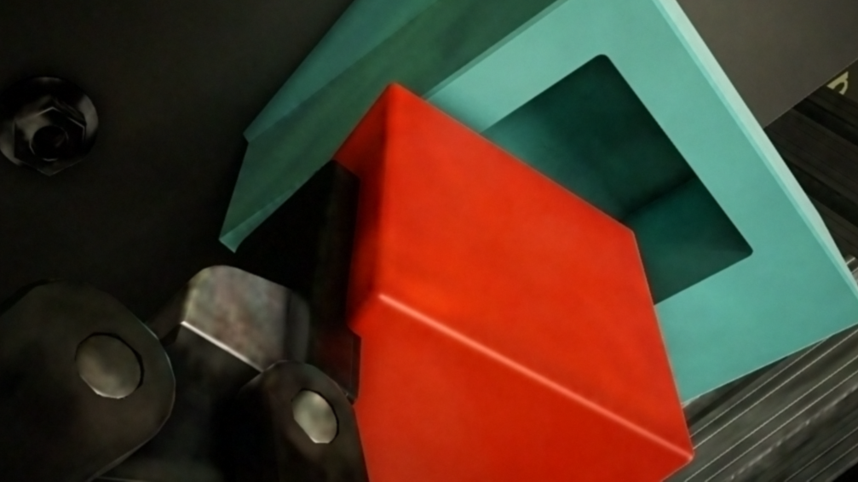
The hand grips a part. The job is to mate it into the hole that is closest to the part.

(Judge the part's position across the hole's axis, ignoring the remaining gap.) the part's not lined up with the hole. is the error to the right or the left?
to the left
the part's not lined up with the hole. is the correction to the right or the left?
to the right
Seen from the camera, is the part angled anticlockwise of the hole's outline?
Yes
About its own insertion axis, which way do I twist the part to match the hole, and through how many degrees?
Clockwise, through 15.4 degrees.
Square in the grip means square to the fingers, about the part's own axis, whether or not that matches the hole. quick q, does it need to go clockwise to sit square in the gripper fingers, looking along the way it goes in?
yes
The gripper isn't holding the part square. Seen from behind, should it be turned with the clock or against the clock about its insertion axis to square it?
It should be turned with the clock.
